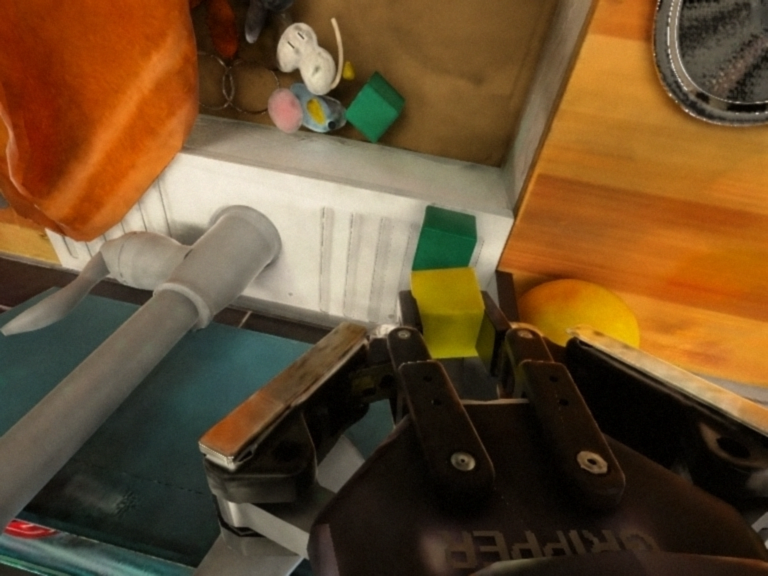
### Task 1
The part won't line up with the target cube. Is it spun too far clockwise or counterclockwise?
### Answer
It's spun 14° too far counterclockwise.
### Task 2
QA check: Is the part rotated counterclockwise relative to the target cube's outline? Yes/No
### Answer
Yes
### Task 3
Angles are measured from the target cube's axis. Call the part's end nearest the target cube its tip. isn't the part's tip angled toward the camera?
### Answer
yes
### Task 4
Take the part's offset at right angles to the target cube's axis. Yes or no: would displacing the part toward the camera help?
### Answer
Yes
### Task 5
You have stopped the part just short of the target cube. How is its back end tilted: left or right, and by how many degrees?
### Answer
Right, 10°
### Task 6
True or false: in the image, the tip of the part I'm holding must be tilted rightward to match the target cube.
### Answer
True
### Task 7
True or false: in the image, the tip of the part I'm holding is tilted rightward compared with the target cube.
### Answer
False
